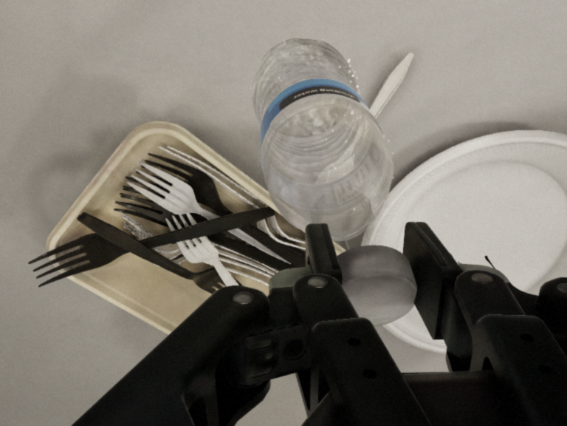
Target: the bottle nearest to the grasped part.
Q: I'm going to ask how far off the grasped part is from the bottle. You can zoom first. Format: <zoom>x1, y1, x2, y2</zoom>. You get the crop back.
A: <zoom>260, 150, 430, 320</zoom>
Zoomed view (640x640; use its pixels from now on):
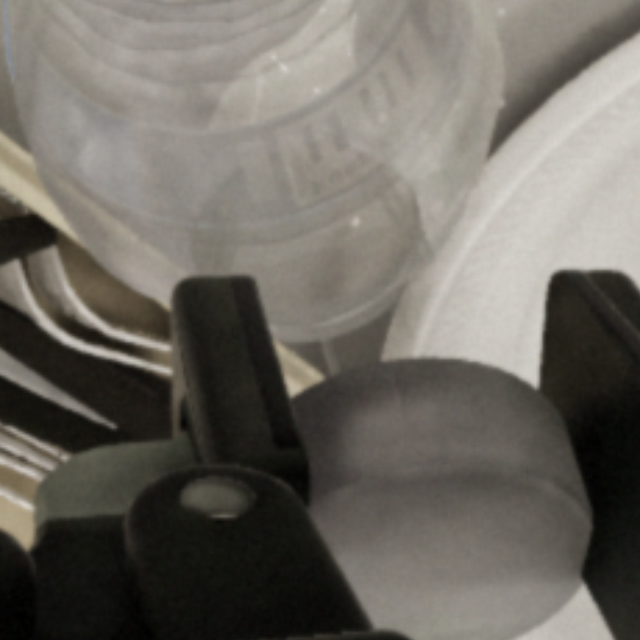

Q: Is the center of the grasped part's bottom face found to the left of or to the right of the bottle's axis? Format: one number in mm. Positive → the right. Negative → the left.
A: 2.1

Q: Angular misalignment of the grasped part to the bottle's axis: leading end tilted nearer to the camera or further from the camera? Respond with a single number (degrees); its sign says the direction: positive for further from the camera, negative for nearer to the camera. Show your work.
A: If it were straight, the grasped part would be seen about 39° from end-on
It's seen about 53° from end-on
Its tail end leans 53 - 39 = 14° further from the camera, so its leading end points nearer to the camera
Answer: -14

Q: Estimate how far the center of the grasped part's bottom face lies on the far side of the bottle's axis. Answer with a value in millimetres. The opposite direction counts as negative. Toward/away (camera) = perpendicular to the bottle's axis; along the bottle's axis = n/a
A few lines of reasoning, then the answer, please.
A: Leading end at (398, 463), bottle at (320, 288)
Gap along the axis ≈ 32.8 mm
Pushed straight on, it lands at (335, 270)
Its miss has a component of 13.1 px nearer to the camera
Scale that way ≈ 8.09 px/mm
Offset = 13.1 / 8.09 = 1.6 mm
Answer: -1.6

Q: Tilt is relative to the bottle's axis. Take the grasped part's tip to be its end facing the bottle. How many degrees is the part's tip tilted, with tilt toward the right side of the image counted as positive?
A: 4°
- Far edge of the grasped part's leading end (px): (430, 556)
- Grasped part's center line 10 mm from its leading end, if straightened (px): (422, 536)
